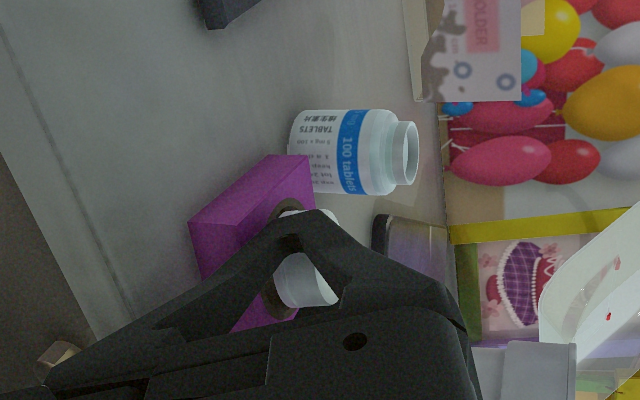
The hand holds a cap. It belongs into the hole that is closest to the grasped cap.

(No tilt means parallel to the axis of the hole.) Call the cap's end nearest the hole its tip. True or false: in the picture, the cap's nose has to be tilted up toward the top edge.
True
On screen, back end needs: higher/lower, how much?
Lower, 7.9°
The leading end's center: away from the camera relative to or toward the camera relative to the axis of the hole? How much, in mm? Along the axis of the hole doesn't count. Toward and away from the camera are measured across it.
2.1 mm toward
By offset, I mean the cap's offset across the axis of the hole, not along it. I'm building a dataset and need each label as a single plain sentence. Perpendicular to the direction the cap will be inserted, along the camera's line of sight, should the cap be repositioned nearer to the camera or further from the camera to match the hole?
It should be repositioned further from the camera.
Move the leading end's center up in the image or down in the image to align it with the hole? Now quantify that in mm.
0.1 mm up
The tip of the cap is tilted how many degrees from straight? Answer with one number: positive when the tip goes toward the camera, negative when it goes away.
+1.9°
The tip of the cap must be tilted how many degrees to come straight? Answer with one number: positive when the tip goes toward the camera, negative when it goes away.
-1.9°
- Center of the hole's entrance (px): (288, 258)
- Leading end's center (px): (291, 259)
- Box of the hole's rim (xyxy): [262, 205, 309, 311]
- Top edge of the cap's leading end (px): (290, 211)
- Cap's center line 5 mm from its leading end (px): (307, 258)
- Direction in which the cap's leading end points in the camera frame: [-0.94, 0.09, 0.34]
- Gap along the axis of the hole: 2.2 mm
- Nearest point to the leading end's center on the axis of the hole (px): (294, 258)
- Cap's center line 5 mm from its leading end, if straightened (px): (307, 260)
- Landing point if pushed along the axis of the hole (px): (284, 258)
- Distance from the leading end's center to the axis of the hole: 2.1 mm
